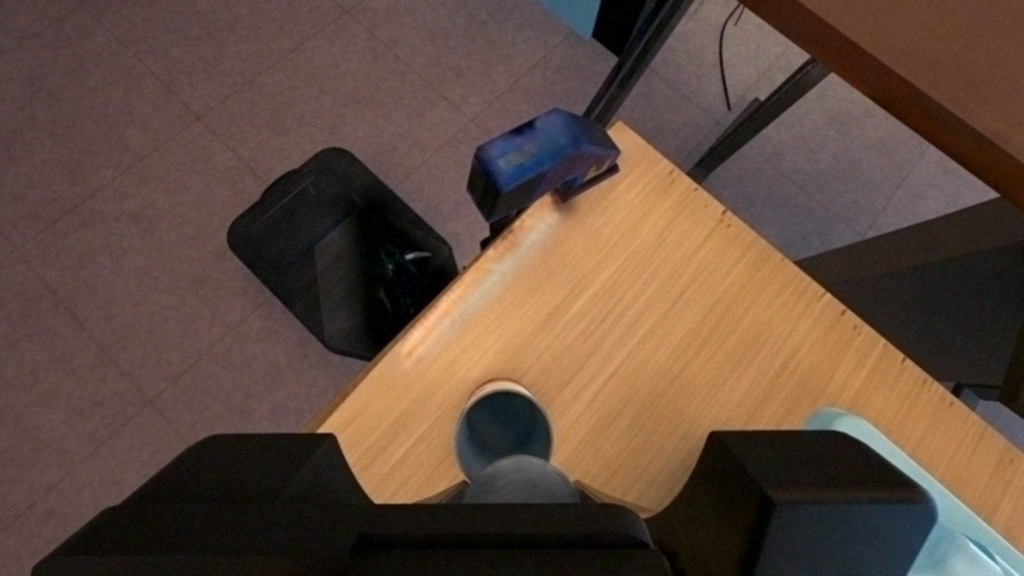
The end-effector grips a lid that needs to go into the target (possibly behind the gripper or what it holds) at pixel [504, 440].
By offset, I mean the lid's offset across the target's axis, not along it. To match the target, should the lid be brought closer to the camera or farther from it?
Closer
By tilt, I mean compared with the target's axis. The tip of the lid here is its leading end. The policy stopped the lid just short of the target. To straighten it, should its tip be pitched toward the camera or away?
Its tip should be pitched away from the camera.
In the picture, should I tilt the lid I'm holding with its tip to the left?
Yes
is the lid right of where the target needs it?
yes
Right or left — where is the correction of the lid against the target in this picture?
Left
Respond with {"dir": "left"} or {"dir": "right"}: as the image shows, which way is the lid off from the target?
{"dir": "right"}
